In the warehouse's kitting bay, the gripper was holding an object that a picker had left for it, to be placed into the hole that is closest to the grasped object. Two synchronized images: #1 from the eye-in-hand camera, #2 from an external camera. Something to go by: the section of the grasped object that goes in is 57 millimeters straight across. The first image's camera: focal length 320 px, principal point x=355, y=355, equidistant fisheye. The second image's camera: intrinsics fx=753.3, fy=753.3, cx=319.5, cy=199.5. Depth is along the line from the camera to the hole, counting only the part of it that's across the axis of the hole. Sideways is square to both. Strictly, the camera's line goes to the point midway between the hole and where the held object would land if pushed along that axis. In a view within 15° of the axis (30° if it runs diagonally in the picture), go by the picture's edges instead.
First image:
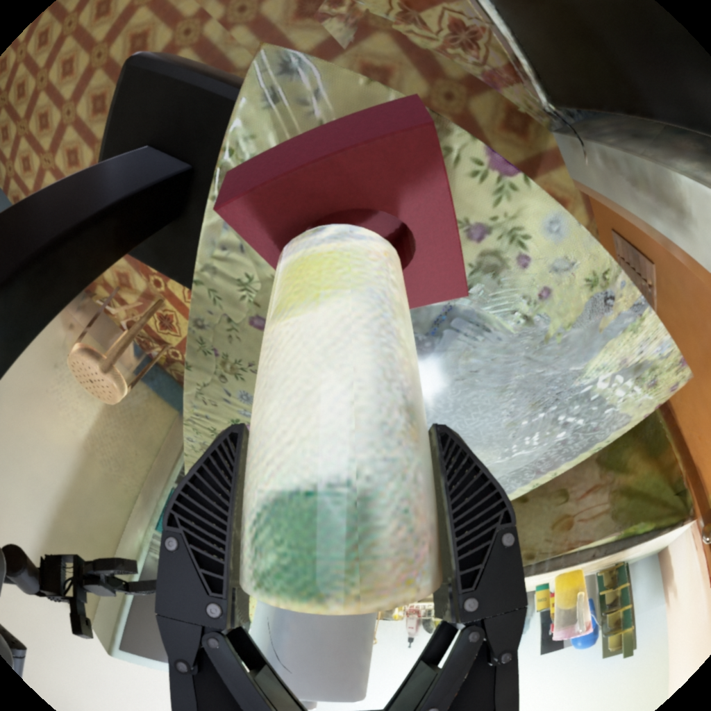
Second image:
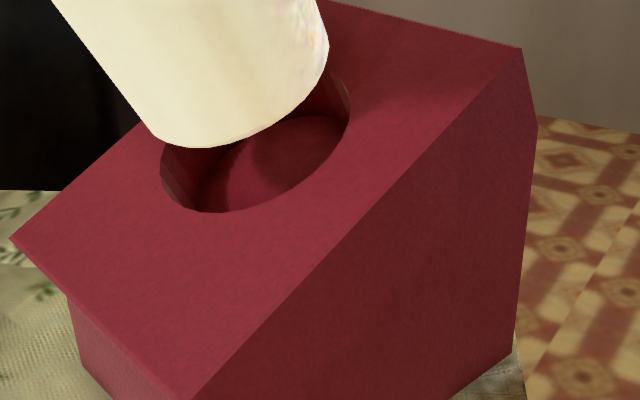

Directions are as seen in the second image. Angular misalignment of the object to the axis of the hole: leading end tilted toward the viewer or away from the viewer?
toward

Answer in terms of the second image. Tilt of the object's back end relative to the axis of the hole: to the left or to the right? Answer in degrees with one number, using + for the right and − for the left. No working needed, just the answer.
1

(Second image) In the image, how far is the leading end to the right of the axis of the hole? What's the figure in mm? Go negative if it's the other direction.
3.5

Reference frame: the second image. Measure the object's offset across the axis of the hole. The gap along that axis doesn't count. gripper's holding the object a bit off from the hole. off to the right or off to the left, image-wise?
to the right

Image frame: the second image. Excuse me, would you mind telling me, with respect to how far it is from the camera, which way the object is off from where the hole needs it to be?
Too far from the camera

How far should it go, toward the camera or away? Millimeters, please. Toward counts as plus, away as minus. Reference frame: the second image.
+8.8 mm
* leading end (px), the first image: x=339, y=265
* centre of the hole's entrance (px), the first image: x=356, y=252
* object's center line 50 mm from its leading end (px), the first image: x=338, y=366
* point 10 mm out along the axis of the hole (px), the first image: x=358, y=268
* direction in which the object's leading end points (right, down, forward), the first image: [-0.02, -0.91, 0.41]
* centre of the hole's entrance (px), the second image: x=252, y=132
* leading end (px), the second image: x=239, y=83
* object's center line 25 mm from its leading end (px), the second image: x=198, y=8
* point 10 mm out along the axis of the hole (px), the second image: x=237, y=106
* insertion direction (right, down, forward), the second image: [0.35, 0.64, 0.68]
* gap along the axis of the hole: 10.4 mm
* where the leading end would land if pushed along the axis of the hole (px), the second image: x=254, y=110
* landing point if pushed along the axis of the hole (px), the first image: x=338, y=248

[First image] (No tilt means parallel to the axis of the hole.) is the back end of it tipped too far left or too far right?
left
